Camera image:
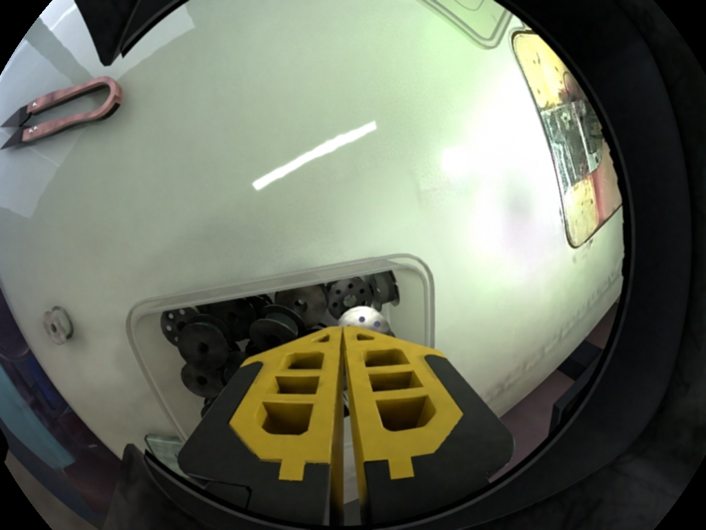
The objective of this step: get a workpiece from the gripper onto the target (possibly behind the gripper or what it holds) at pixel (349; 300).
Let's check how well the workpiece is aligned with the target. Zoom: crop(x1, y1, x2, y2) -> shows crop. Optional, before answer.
crop(290, 250, 420, 380)
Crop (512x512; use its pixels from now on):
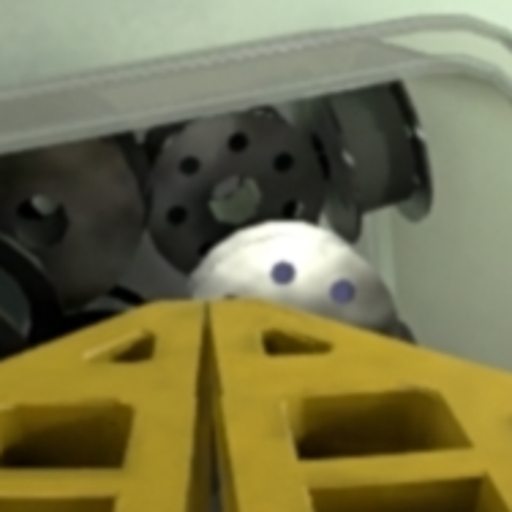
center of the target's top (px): [235, 200]
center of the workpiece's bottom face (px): [282, 321]
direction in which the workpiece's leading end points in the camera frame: [-0.07, 0.00, 1.00]
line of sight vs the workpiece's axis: 15°
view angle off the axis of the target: 25°
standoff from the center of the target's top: 14.7 mm
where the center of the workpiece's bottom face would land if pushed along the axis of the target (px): [247, 264]
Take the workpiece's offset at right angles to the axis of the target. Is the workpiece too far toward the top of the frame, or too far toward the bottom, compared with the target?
Too far toward the bottom
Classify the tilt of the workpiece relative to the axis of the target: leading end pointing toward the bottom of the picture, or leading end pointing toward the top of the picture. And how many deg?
down, 14°
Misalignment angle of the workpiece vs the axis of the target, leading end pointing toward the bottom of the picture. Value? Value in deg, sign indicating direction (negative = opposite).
+14
